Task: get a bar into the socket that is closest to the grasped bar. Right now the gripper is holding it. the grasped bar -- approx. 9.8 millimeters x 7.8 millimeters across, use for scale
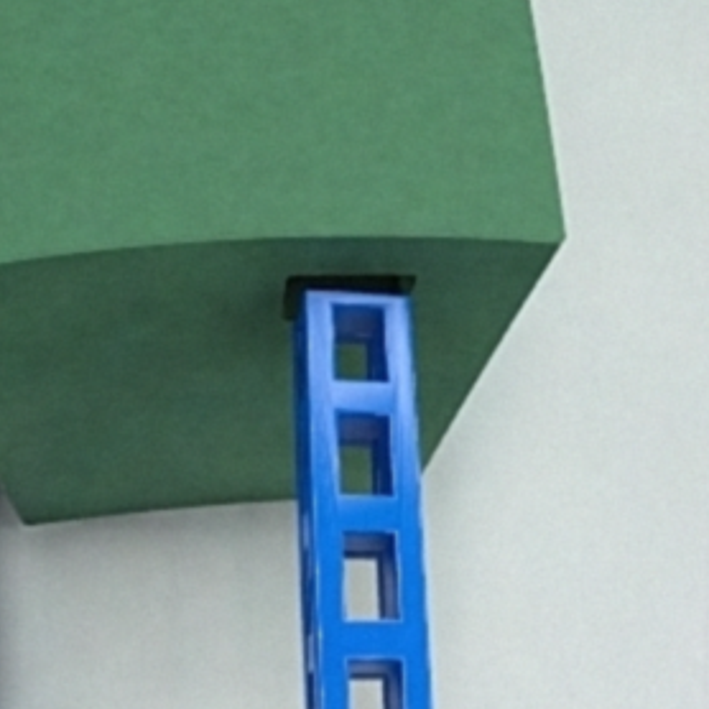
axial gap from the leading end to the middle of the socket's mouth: 3 mm
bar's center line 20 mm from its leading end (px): x=357, y=495
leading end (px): x=349, y=310
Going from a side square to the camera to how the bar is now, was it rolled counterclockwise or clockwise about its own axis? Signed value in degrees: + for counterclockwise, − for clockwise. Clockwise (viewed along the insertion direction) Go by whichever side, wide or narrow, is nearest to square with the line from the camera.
-12
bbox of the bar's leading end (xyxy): [291, 287, 410, 333]
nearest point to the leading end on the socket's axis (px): x=348, y=321
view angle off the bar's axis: 59°
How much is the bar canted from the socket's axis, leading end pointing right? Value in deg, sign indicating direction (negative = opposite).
1
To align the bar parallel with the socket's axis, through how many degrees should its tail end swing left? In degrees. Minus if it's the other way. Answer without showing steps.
-1
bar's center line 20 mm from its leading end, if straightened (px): x=363, y=501
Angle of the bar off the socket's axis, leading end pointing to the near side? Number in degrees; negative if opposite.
-5
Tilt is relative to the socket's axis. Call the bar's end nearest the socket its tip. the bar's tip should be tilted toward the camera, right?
yes
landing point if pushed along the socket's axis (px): x=347, y=286
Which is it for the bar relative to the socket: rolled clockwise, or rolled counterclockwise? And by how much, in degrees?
4° clockwise
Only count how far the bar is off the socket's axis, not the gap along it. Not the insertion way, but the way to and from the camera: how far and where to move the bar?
2 mm farther from the camera
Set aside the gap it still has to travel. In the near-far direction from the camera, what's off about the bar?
It's too near the camera.
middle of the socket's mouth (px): x=346, y=297
